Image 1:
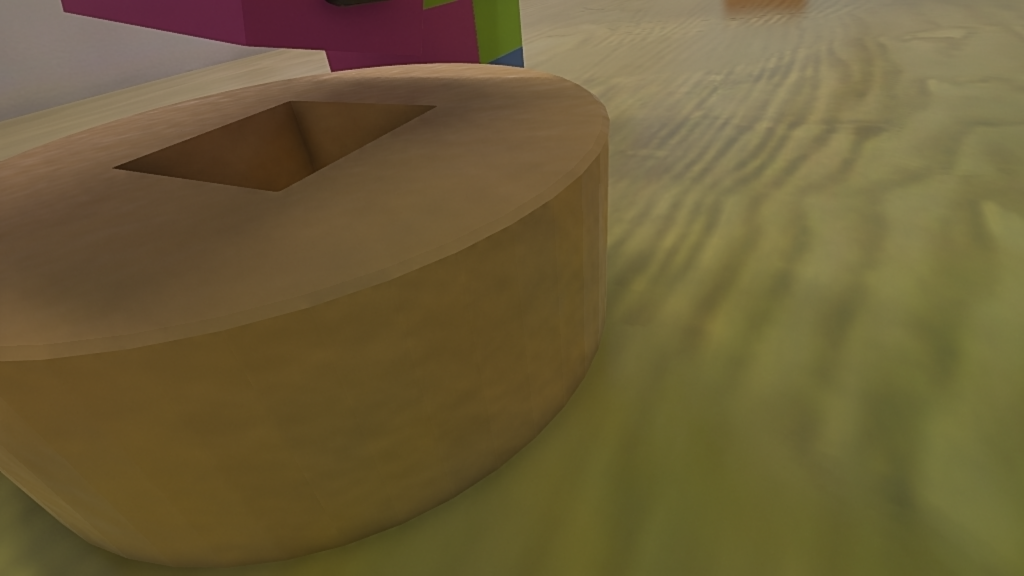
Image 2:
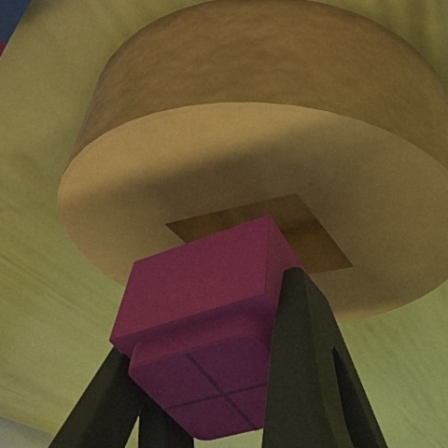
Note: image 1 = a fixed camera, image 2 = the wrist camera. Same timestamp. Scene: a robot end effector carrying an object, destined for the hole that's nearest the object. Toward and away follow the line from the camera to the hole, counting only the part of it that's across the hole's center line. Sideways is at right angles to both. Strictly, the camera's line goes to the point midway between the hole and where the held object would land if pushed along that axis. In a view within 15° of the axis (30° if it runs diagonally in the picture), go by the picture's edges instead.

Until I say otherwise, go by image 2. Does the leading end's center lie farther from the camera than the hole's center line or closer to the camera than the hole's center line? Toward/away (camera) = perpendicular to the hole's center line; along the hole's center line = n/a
Closer
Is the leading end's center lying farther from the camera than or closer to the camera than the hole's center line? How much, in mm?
Closer, 2.3 mm
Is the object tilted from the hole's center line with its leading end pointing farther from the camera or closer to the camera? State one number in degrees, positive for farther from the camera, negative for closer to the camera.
15
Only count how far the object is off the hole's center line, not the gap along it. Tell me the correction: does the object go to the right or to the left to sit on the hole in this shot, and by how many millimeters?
To the right, 4.8 millimeters
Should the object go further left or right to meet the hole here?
right
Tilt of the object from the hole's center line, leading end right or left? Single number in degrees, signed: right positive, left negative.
0
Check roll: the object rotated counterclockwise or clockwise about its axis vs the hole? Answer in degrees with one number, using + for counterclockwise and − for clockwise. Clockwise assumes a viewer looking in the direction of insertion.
0
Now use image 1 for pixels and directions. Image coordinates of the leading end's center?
(263, 36)
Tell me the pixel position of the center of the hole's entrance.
(285, 134)
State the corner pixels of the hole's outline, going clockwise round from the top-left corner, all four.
(110, 168), (290, 100), (438, 105), (278, 192)
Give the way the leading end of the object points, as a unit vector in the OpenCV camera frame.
[-0.13, 0.88, 0.45]
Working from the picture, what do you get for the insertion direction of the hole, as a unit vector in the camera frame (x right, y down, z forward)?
[0.10, 0.81, 0.58]
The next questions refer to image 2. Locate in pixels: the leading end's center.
(236, 289)
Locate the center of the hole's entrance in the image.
(262, 246)
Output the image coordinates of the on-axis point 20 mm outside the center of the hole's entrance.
(255, 330)
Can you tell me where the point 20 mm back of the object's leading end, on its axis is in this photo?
(226, 372)
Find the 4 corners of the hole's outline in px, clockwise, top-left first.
(164, 223), (296, 192), (354, 266), (235, 287)
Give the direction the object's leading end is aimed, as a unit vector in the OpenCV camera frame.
[0.05, -0.57, 0.82]
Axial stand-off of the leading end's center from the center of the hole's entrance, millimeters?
12.3 mm
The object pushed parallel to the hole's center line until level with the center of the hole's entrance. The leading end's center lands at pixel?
(241, 238)
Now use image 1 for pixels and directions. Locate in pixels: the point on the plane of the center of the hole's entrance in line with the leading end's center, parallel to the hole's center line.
(294, 124)
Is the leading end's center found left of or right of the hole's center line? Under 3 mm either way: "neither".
neither
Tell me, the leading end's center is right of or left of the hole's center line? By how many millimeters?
Right, 1.6 mm
